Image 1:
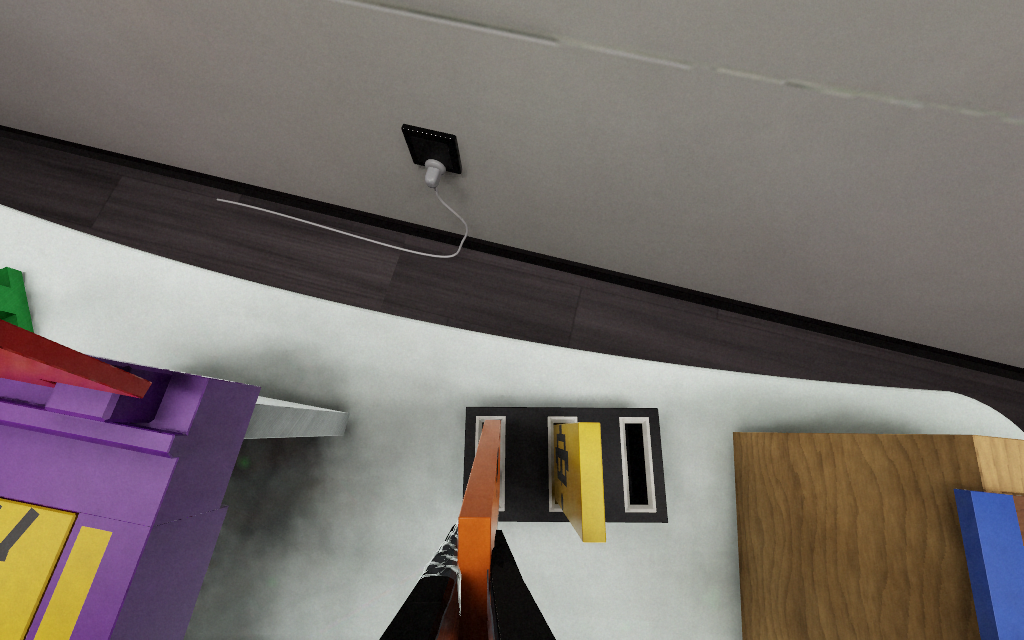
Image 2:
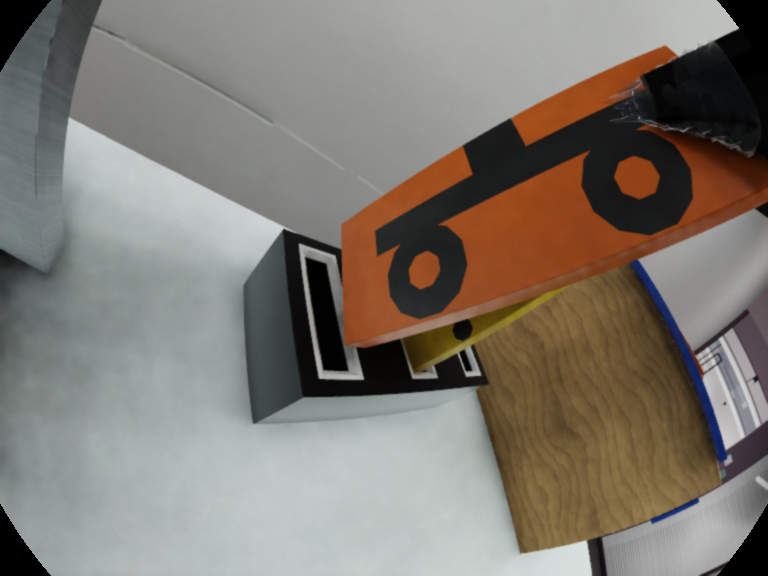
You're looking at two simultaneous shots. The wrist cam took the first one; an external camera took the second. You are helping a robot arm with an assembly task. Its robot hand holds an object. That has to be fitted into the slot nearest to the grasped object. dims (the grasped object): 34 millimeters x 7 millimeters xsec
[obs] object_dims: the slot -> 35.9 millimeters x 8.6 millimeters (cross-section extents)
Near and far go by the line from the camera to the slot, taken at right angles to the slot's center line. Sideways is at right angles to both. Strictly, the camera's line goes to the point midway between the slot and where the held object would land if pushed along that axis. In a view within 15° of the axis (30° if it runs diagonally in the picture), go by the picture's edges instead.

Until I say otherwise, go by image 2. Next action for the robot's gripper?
Swing the object's rear end 10 deg toward the top of the picture and 9 deg to the far side, pivoting on its leading end. Shift the object 1 mm toward the bottom of the picture and 3 mm to the near side. Then push it straight in.
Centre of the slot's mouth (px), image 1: (489,462)
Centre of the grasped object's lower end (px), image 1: (492,458)
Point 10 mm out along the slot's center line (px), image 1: (488,463)
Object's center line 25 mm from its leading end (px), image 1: (489,479)
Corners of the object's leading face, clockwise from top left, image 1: (484,419), (500,419), (499,497), (483,497)
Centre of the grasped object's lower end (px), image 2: (351,282)
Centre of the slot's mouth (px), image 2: (327,307)
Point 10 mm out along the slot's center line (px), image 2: (350,287)
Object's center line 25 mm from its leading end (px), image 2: (429,244)
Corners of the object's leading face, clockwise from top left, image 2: (340,223), (358,232), (365,348), (343,345)
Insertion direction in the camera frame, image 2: [-0.67, 0.53, 0.52]
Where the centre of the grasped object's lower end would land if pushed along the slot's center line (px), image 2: (330,301)
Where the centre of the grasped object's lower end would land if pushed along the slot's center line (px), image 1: (493,457)
